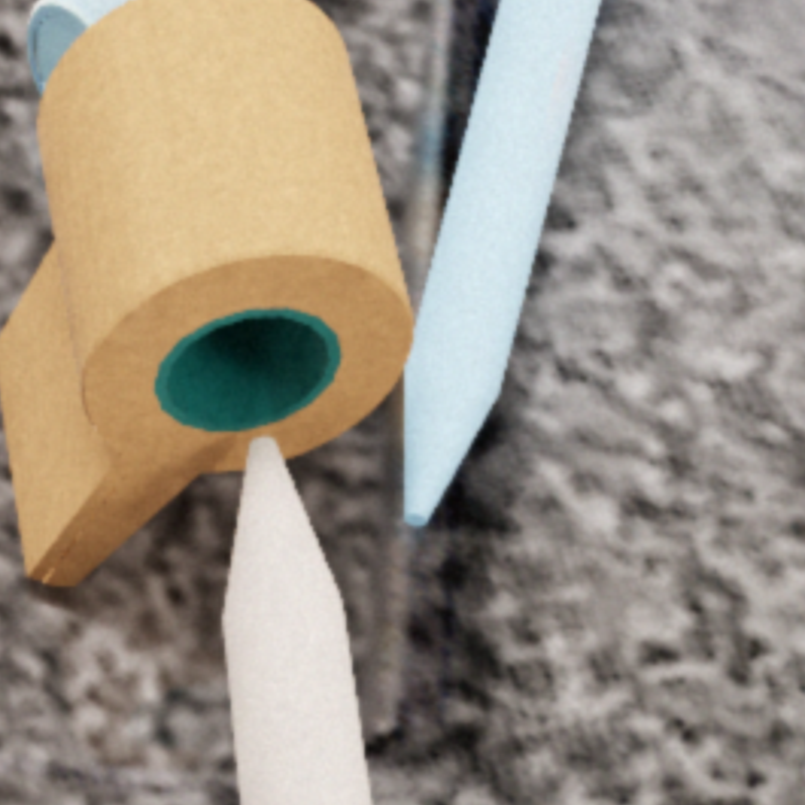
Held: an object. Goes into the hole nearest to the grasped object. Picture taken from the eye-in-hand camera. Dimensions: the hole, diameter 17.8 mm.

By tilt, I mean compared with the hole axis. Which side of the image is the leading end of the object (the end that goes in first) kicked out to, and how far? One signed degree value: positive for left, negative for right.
-4°
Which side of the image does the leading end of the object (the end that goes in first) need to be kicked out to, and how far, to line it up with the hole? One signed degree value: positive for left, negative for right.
4°
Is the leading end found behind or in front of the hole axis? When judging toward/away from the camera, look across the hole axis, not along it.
Behind
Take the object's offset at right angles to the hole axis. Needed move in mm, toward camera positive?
8.4 mm
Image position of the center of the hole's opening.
[247, 372]
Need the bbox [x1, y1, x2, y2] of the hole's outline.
[165, 317, 329, 424]
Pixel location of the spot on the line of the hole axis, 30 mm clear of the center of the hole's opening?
[297, 609]
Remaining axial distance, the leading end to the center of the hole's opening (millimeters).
3.7 mm
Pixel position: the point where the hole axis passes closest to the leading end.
[253, 400]
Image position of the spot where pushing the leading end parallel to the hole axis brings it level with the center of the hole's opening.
[257, 417]
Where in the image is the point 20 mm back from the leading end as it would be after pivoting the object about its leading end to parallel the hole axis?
[294, 596]
